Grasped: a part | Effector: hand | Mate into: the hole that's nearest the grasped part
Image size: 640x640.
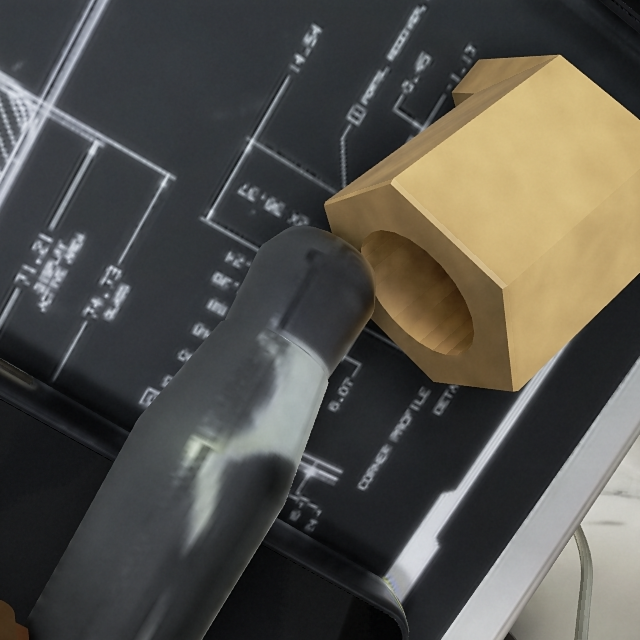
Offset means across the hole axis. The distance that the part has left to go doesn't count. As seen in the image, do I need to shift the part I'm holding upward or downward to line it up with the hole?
downward
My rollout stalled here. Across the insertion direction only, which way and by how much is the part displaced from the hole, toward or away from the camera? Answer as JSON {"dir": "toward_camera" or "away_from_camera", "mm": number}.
{"dir": "away_from_camera", "mm": 9.0}
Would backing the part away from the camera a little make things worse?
Yes
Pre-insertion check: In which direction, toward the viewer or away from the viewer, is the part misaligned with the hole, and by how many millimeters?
Away from the viewer, 9.0 mm
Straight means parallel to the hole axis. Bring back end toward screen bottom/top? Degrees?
Toward screen top, 20.3°
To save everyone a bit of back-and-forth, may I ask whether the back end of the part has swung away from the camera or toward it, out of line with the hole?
Toward
